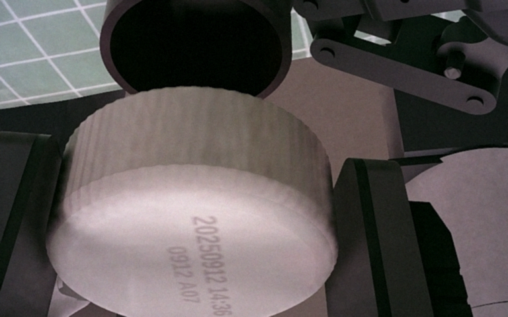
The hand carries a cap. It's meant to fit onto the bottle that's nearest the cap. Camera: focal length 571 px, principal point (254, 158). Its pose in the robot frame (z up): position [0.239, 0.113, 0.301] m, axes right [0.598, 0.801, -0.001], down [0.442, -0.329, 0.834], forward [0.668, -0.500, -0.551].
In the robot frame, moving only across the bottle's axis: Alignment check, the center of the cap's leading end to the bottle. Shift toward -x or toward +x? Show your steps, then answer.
Move to the right ≈ -1.8 mm, along [0.69, 0.72, 0.00]
Move further from the camera ≈ -0.3 mm, along [0.72, -0.69, 0.00]
x: -1.8 × 0.69 + -0.3 × 0.72 = -1.5 mm
Final answer: -x

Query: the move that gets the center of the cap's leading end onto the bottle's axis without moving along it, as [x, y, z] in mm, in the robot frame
[-1.4, -1.1, 0.0]

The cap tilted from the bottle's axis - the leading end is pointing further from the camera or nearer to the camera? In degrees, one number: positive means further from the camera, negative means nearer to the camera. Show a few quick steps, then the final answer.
If it were straight, the cap would be seen about 59° from end-on
It's seen about 53° from end-on
Its tail end leans 59 - 53 = 6° nearer to the camera, so its leading end points further from the camera
Final answer: 6

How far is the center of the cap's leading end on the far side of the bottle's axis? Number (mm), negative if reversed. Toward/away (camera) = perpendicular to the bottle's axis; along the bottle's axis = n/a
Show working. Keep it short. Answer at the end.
Leading end at (199, 180), bottle at (197, 58)
Gap along the axis ≈ 25.8 mm
Pushed straight on, it lands at (206, 60)
Its miss has a component of 1.0 px further from the camera
Scale that way ≈ 3.78 px/mm
Offset = 1.0 / 3.78 = 0.3 mm
Final answer: 0.3

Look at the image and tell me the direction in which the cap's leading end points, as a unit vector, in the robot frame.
[0.07, -0.08, -0.99]

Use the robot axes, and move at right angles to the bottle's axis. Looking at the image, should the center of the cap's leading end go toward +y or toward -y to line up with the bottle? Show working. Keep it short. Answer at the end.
Move to the right ≈ -1.8 mm, along [0.69, 0.72, 0.00]
Move further from the camera ≈ -0.3 mm, along [0.72, -0.69, 0.00]
y: -1.8 × 0.72 + -0.3 × -0.69 = -1.1 mm
Final answer: -y
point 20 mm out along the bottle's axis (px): (190, 148)
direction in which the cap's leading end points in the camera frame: [-0.02, -0.77, 0.63]
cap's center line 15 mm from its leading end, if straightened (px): (193, 269)
